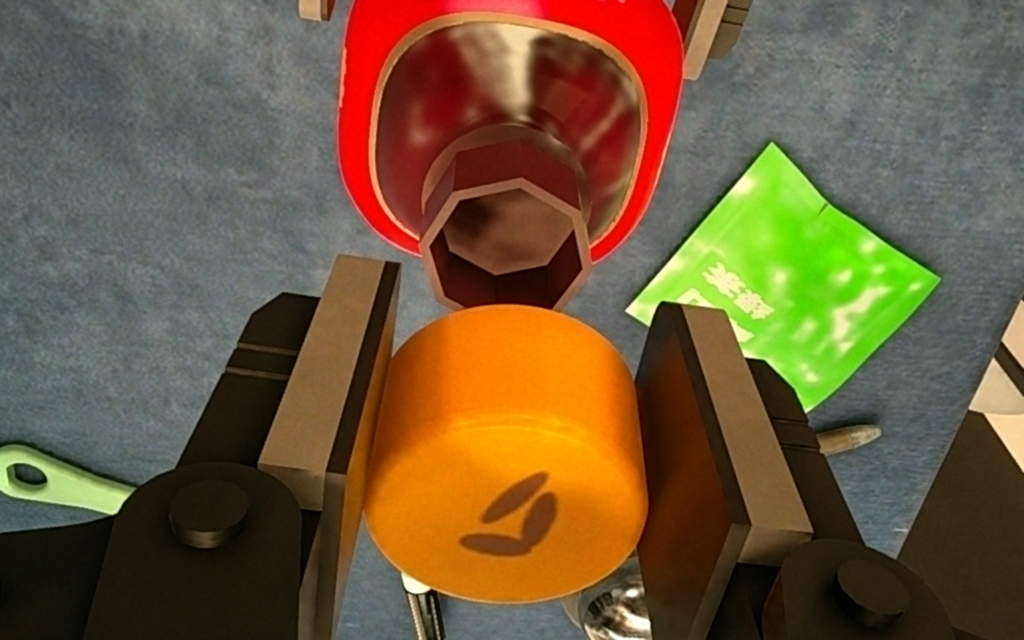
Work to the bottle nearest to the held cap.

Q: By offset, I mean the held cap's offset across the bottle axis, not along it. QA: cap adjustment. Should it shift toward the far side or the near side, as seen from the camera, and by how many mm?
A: Near side, 4.0 mm

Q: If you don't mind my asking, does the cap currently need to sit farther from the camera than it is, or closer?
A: closer

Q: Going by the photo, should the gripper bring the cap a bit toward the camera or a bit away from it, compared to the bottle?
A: A bit toward the camera, 4.0 mm.

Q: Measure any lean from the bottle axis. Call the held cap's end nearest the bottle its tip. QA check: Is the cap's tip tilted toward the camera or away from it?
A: The tip is tilted 5° toward the camera.

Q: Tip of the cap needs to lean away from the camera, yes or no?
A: Yes

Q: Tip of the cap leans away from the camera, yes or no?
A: No
